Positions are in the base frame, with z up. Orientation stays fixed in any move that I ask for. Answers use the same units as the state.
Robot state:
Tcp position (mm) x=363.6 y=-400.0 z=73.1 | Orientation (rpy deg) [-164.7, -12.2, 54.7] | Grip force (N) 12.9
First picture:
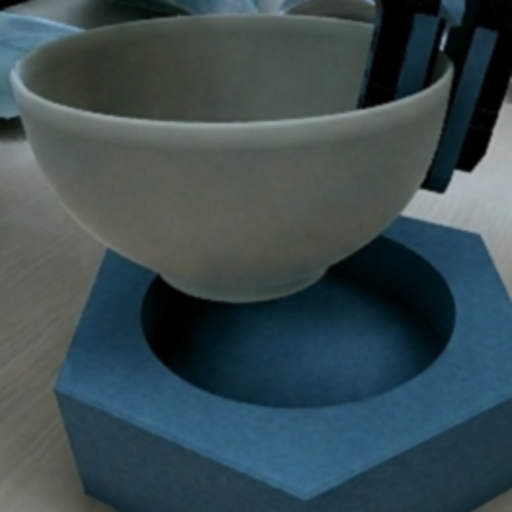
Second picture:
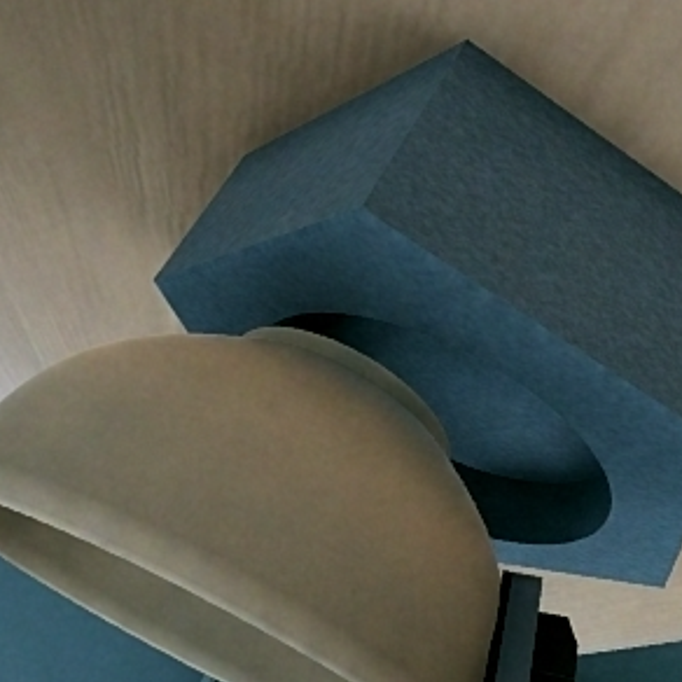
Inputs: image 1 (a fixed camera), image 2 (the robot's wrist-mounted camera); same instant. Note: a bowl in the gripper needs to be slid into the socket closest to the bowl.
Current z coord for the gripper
73.1 mm

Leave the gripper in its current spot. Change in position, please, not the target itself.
x=0.0 y=0.0 z=0.0

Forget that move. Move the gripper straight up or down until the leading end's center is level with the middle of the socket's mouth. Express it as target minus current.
x=0.0 y=0.0 z=-5.2

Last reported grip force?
12.9 N
